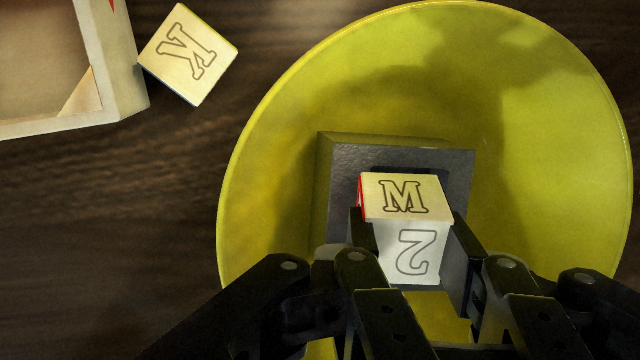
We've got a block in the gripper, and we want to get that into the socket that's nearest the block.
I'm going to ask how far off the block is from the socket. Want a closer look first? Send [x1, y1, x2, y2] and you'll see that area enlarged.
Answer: [250, 70, 500, 320]
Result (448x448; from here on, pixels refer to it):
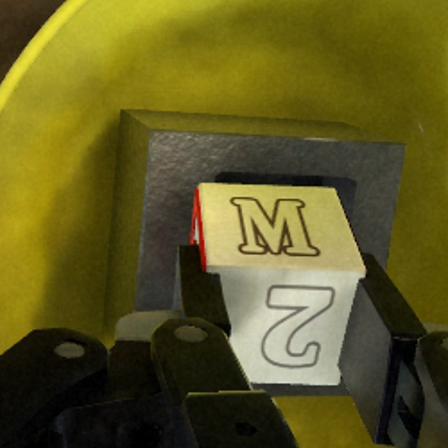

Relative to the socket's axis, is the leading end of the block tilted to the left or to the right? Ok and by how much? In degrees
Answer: Right, 12°

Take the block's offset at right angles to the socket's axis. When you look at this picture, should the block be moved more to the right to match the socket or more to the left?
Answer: right

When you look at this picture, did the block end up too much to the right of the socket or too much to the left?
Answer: left

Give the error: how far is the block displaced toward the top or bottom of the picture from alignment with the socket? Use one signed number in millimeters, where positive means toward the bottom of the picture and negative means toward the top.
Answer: -5.6 mm

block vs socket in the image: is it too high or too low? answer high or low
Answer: high

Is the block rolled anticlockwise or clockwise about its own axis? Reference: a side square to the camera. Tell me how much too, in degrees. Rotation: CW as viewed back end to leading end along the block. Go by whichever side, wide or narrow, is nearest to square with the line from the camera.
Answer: Clockwise, 17°

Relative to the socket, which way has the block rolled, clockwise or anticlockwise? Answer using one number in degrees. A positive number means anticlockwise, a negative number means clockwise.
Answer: 5

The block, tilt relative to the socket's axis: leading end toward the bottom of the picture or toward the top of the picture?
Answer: Up

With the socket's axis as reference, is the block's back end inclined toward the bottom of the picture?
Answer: Yes

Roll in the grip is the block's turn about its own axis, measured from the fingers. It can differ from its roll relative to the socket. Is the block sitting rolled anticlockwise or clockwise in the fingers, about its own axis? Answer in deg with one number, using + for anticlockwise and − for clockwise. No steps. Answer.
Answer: 1
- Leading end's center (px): (258,240)
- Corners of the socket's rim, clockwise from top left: (214,171), (357,177), (337,312), (199,311)
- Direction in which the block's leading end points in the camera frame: [0.02, -0.51, 0.86]
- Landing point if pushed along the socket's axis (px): (239,225)
